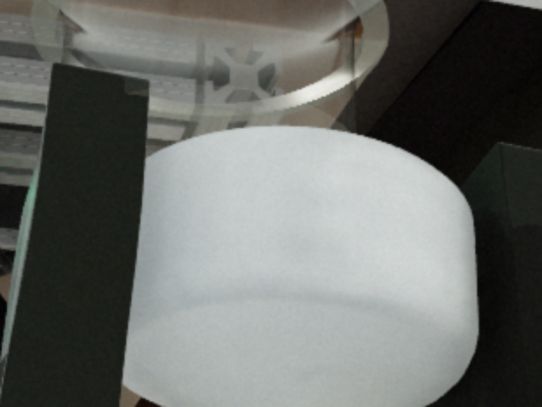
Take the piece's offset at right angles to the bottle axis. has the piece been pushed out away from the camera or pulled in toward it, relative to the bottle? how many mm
pushed out away from the camera, 5 mm

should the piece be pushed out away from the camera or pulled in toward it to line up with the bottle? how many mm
pulled in toward the camera, 5 mm

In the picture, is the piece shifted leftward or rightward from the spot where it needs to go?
It's shifted rightward.

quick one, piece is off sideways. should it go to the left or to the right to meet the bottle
to the left

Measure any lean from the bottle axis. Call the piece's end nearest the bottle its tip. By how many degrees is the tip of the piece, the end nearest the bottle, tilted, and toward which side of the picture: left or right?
2° to the right

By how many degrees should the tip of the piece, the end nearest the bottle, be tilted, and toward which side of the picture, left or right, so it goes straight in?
2° to the left

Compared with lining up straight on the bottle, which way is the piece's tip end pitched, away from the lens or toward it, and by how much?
Away from the lens, 8°

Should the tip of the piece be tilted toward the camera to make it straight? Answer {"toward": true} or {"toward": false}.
{"toward": true}

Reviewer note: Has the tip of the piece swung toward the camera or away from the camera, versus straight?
The tip has swung 8° away from the camera.
